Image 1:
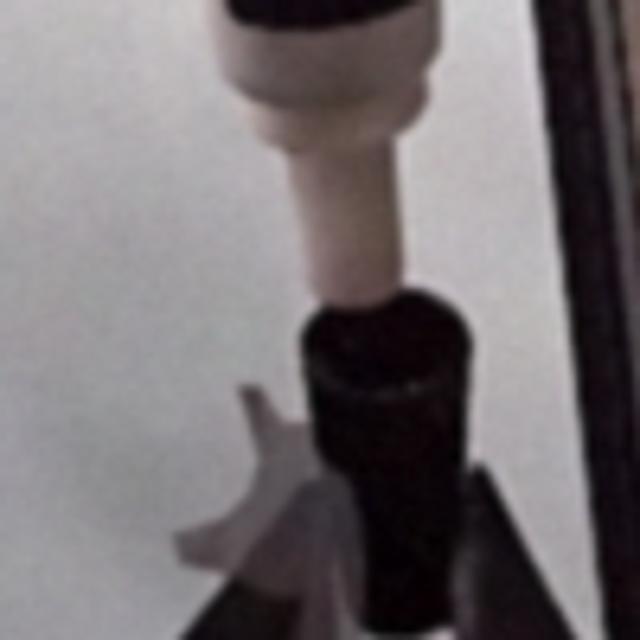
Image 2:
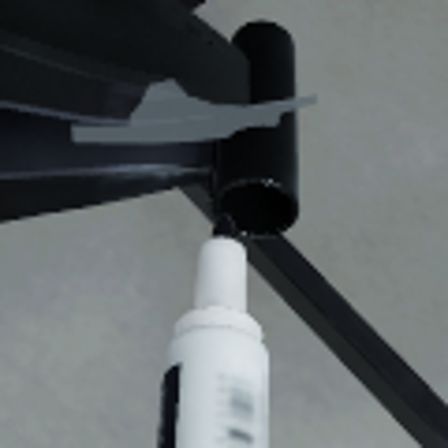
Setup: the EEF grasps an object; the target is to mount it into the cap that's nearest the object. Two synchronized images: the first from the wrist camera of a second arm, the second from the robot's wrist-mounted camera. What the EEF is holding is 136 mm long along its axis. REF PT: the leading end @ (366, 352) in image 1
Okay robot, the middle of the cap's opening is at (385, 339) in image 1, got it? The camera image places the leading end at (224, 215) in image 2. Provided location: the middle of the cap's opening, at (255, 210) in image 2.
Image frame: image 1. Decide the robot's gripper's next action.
Tilt the object's rear end 3° right, pivoting on its leading end. Move the object 0.002 m right and 0.005 m away from the camera. Then guide it straight in.
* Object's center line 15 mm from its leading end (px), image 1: (345, 195)
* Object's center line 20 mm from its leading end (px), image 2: (219, 318)
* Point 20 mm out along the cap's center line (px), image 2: (250, 314)
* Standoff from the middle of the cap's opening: 0.003 m
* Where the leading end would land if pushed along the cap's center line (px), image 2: (225, 199)
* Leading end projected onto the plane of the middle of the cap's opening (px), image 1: (367, 383)

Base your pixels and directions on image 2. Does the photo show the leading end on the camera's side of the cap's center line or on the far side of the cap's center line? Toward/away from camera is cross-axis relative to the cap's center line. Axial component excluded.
Camera's side

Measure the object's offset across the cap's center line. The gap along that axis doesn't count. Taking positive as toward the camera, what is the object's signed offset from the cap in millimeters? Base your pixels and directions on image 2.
+2 mm
